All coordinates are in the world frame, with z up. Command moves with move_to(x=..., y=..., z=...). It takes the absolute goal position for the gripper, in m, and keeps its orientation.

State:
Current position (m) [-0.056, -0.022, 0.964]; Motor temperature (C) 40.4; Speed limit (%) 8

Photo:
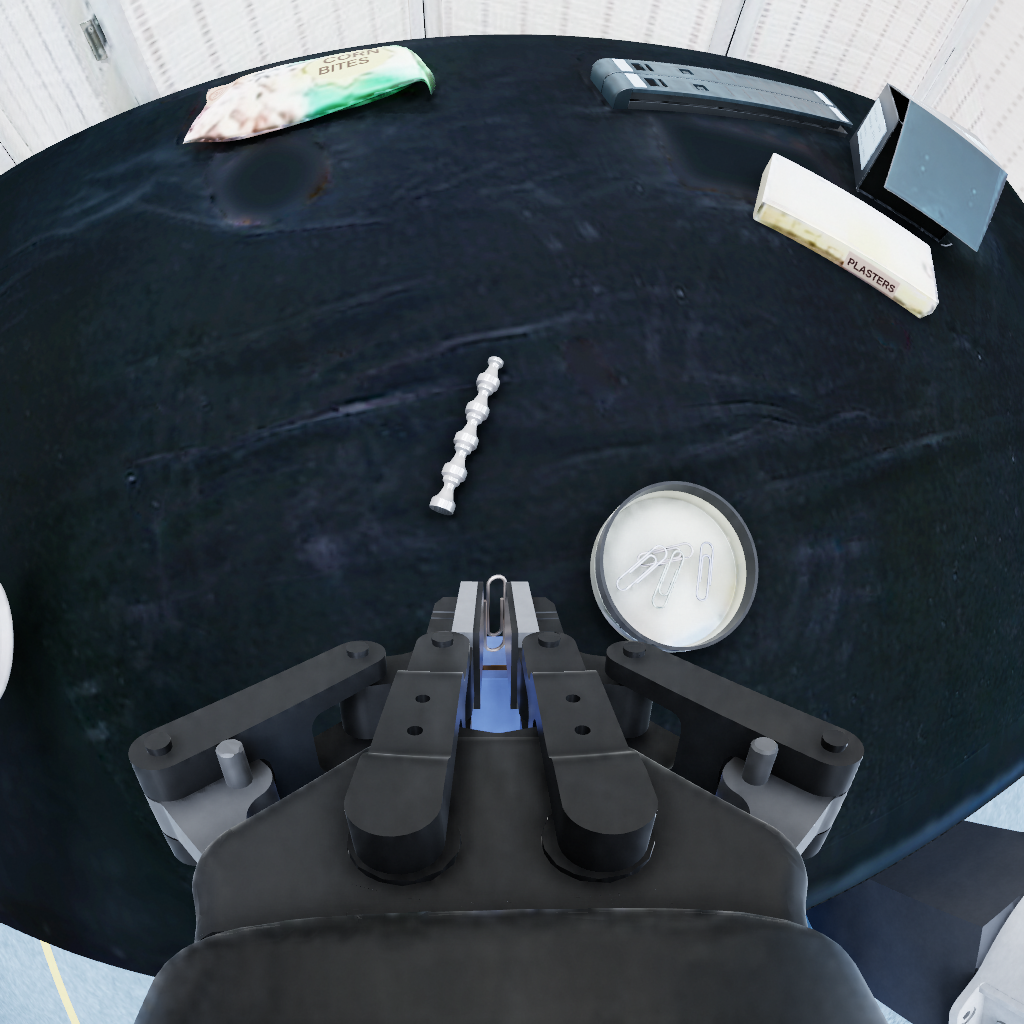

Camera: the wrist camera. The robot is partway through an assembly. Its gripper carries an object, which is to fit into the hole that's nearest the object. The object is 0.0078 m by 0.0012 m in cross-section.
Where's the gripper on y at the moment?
-0.022 m
